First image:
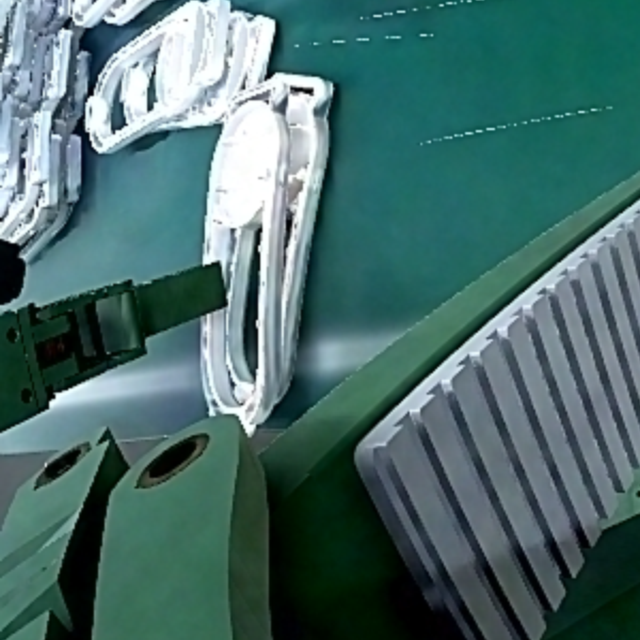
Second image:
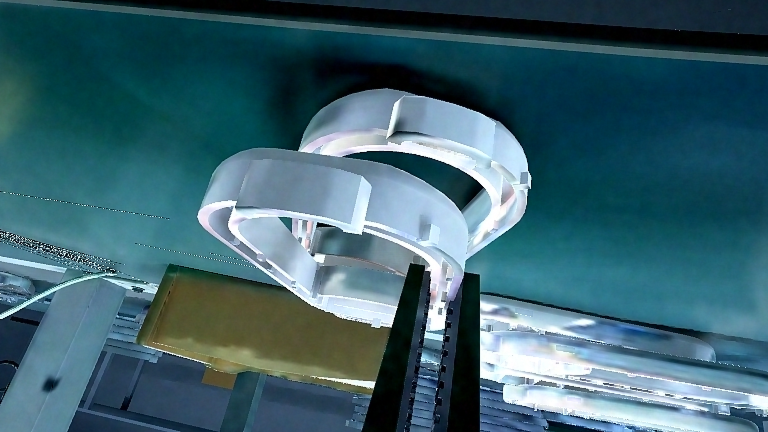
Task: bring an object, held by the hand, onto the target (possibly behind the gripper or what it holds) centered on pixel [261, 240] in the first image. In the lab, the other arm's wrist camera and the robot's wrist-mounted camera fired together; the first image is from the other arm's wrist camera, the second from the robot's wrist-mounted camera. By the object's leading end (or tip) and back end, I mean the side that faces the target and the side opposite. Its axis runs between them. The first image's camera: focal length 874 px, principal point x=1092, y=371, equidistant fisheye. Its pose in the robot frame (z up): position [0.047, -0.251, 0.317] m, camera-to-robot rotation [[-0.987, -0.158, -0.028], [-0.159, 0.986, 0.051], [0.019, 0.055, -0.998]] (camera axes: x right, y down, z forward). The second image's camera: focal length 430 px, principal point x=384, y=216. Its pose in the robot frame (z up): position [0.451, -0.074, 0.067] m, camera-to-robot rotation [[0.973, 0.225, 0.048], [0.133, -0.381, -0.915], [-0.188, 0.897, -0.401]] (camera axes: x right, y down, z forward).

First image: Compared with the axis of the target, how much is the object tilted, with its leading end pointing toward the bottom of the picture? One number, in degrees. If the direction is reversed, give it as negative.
4
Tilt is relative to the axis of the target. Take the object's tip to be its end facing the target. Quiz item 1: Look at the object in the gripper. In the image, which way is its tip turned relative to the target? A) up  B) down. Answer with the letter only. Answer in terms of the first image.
B
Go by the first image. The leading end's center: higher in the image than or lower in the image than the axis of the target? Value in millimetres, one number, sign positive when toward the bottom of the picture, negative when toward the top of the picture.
11
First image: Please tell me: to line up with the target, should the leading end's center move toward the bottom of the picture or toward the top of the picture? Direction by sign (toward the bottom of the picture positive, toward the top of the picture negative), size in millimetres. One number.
-11
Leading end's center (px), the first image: x=252, y=262
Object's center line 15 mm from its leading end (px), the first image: x=231, y=259
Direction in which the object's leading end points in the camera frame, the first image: [-0.02, 0.01, 1.00]
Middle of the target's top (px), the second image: x=371, y=254
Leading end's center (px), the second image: x=367, y=258
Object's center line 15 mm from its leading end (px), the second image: x=359, y=299
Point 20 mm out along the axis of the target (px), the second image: x=360, y=304
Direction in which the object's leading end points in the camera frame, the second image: [0.19, -0.92, 0.34]
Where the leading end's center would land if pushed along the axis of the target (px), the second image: x=370, y=244
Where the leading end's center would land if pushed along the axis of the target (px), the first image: x=260, y=262
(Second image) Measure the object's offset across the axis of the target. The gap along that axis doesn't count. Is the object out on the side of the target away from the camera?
No
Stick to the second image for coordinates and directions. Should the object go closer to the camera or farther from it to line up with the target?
Farther
